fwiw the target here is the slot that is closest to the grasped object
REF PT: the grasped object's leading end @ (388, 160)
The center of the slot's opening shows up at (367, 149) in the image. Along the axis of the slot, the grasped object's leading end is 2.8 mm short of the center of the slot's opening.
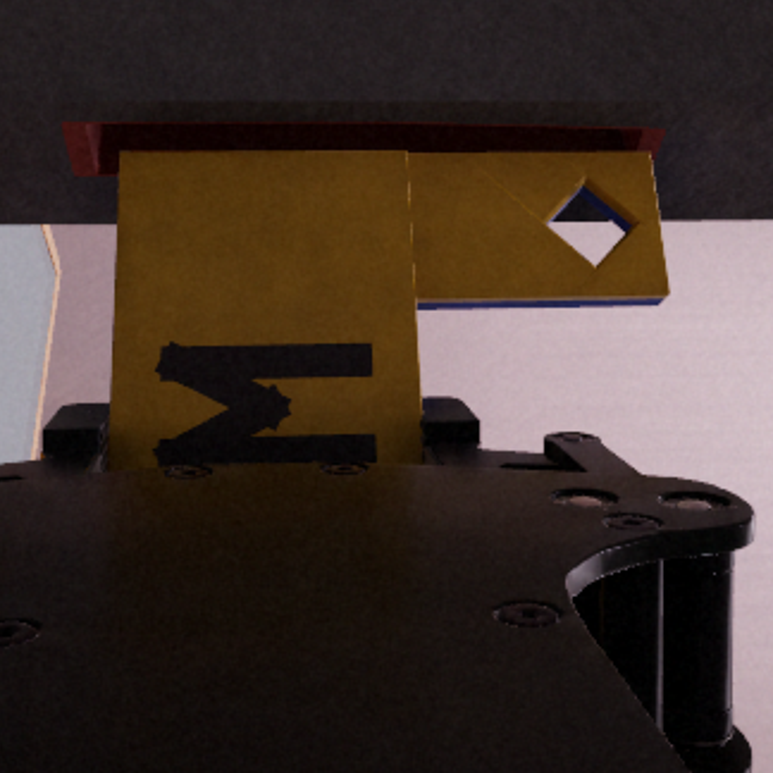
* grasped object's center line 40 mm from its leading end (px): (402, 410)
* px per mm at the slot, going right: 6.3
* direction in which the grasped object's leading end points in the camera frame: [-0.04, -0.93, 0.36]
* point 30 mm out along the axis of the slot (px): (376, 308)
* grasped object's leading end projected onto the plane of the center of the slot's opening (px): (387, 146)
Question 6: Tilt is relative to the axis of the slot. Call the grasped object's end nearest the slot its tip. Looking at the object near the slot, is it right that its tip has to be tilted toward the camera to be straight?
No
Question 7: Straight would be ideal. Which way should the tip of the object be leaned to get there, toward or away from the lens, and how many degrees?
Away from the lens, 15°
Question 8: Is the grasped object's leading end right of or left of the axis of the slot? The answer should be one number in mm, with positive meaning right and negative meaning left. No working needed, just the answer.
3.2
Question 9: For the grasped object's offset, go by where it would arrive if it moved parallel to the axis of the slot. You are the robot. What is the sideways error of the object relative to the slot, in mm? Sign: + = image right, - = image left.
+3.2 mm
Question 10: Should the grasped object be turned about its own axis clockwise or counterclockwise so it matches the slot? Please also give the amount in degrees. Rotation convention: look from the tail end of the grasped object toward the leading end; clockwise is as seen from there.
counterclockwise, 1°
